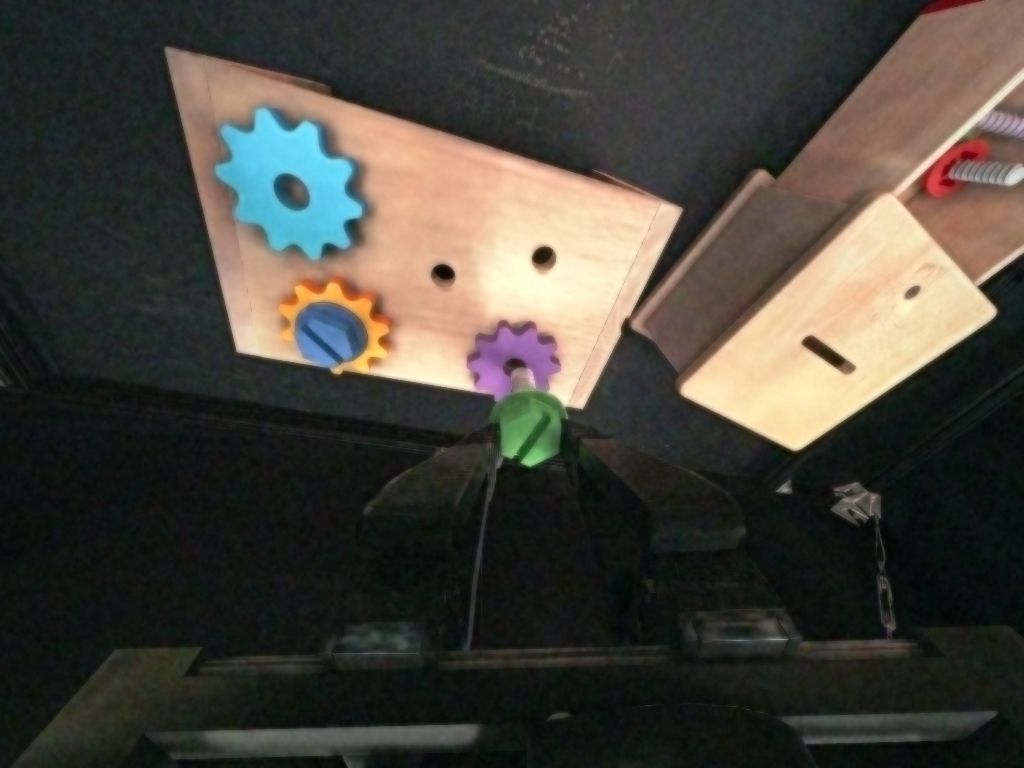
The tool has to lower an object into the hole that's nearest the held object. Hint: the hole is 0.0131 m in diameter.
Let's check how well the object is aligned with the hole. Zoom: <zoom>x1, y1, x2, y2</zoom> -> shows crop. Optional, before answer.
<zoom>460, 330, 590, 460</zoom>
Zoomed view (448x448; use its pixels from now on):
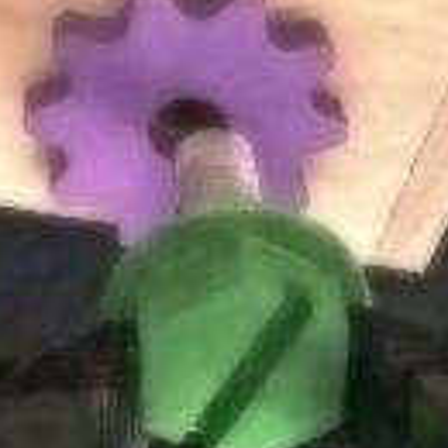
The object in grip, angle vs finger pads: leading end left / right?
left
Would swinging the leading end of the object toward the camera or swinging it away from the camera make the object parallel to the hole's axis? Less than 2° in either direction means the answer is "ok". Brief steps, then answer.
If it were straight, the object would be seen about 36° from end-on
It's seen about 27° from end-on
Its rear end leans 36 - 27 = 9° toward the camera, so its leading end points away from the camera
=> toward
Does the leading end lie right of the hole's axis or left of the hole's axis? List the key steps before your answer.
Leading end at x=216, y=156, hole at x=188, y=132
Gap along the axis ≈ 7.2 mm
Pushed straight in, it lands at x=213, y=130
Its miss has a component of 24.9 px right
Scale that way ≈ 6.07 px/mm
Offset = 24.9 / 6.07 = 4.1 mm
=> right
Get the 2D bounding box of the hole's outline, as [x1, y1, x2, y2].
[148, 98, 227, 164]
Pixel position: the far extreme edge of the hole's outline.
x=192, y=164
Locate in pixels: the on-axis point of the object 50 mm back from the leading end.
x=243, y=336
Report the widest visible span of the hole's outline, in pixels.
80 px
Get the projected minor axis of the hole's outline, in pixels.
66 px
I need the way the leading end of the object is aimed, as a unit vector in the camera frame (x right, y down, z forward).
[-0.04, -0.47, 0.88]
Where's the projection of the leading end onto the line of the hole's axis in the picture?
x=191, y=157
